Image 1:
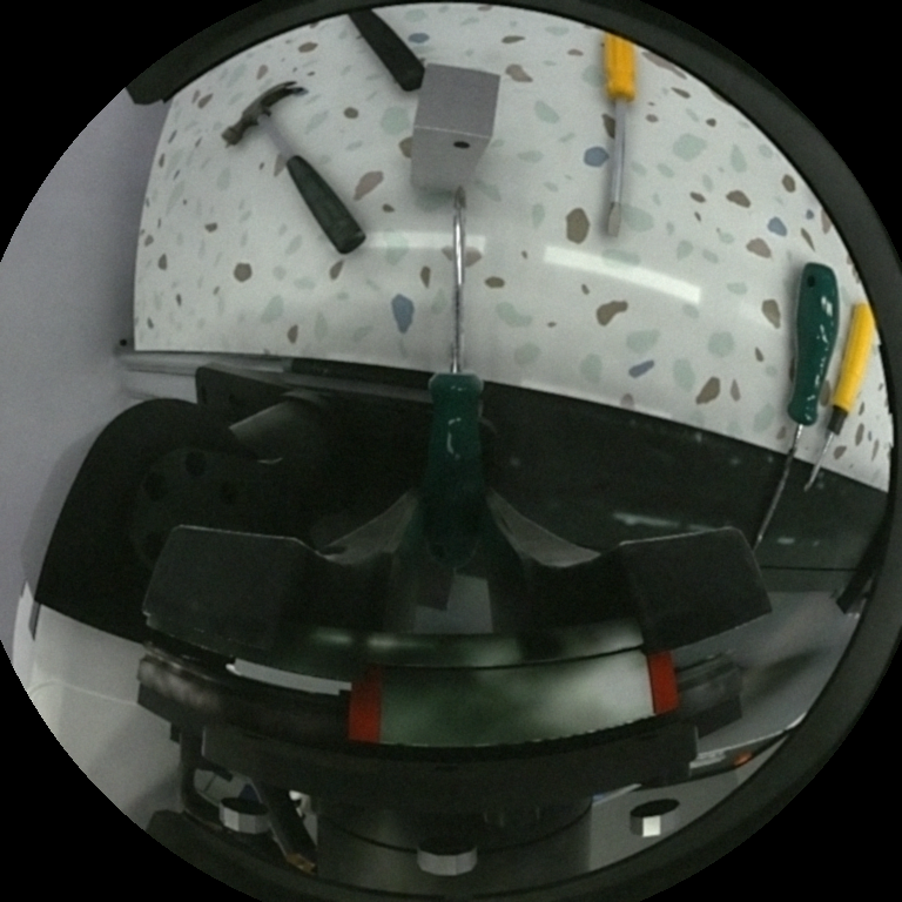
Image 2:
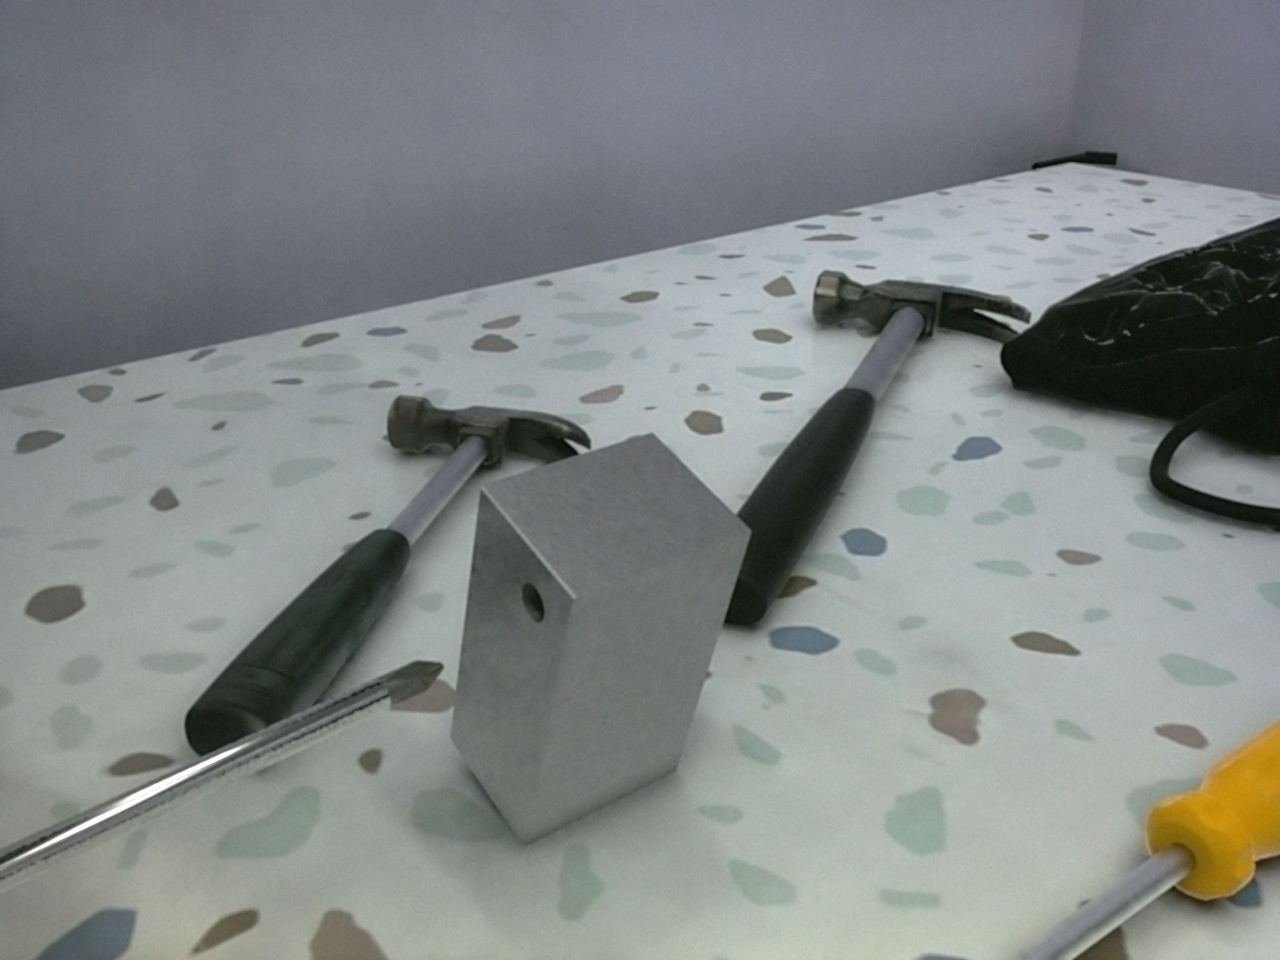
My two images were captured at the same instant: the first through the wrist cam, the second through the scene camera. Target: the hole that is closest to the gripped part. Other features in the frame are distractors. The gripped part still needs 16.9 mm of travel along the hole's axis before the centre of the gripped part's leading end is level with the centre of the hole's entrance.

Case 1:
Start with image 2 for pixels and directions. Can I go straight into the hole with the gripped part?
No. Swing the gripped part's rear end 3° up in the image and 5° away from the camera, pivoting on its leading end. Move the gripped part 4.0 mm up in the image and 1.6 mm towards the camera. Then push it straight in.
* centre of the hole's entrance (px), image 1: x=461, y=145
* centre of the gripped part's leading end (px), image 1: x=460, y=185
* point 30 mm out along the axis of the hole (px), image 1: x=451, y=212
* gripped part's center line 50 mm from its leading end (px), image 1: x=457, y=309
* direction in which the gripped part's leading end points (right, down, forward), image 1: [0.02, -0.93, -0.37]
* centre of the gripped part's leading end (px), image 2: x=441, y=665
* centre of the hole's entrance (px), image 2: x=533, y=602
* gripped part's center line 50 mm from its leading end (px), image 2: x=107, y=821
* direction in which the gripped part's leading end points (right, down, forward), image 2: [0.73, -0.29, 0.61]
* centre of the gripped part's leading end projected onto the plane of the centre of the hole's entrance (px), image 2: x=537, y=628
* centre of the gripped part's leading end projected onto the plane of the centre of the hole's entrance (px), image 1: x=465, y=149
